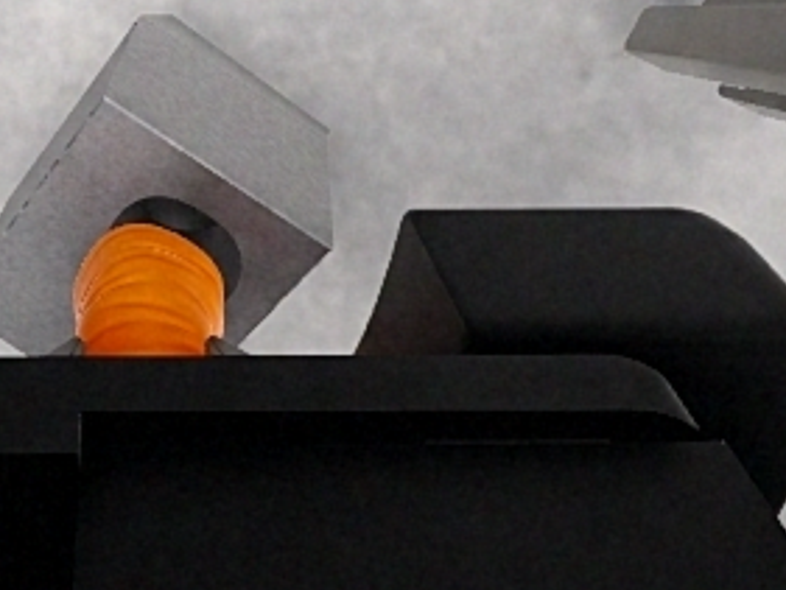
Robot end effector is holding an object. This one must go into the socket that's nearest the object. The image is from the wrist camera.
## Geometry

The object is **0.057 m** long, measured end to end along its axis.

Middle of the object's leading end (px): (145, 289)
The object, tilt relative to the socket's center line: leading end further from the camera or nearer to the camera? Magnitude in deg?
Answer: Further, 8°
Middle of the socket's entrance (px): (167, 259)
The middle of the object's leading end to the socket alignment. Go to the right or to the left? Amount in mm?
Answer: Right, 3 mm
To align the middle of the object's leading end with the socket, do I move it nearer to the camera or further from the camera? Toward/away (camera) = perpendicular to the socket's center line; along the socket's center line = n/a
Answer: Further
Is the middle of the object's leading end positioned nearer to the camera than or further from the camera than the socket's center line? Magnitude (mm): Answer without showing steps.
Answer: Nearer, 3 mm
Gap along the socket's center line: 15 mm
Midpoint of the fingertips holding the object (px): (139, 356)
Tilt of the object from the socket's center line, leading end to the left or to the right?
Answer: Left
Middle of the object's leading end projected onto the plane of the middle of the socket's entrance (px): (156, 244)
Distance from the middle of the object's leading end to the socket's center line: 5 mm
